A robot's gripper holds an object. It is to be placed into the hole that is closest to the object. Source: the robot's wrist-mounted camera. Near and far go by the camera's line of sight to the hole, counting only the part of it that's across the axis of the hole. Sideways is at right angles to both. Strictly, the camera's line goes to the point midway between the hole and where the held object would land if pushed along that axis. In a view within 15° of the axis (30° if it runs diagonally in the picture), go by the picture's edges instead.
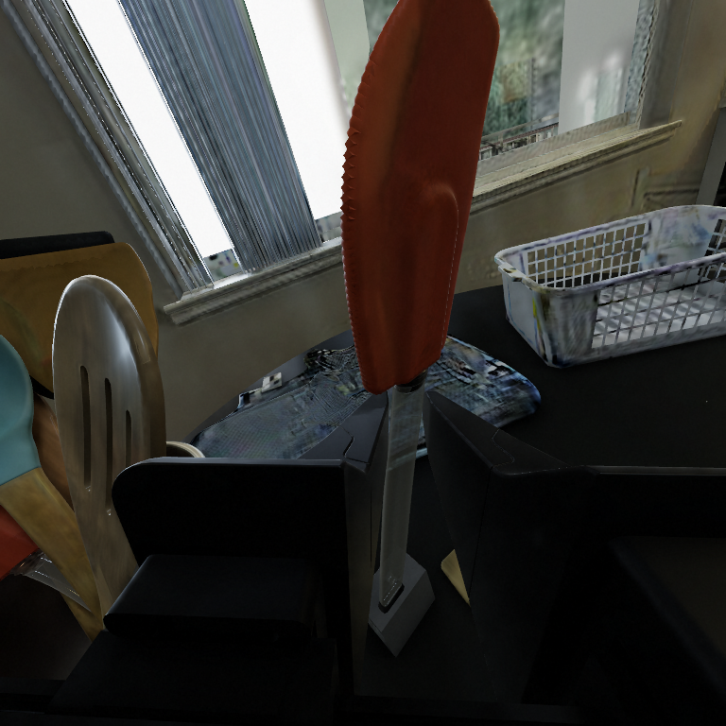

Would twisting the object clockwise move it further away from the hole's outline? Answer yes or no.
No
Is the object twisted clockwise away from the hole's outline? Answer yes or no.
No
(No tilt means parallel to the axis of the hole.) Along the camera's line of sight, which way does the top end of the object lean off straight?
Toward the camera
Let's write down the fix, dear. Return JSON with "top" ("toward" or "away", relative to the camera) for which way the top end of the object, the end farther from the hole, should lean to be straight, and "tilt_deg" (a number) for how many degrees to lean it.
{"top": "away", "tilt_deg": 8.0}
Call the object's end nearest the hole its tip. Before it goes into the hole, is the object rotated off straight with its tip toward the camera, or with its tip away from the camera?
It's rotated with its tip away from the camera.
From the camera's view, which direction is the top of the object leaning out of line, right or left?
Right
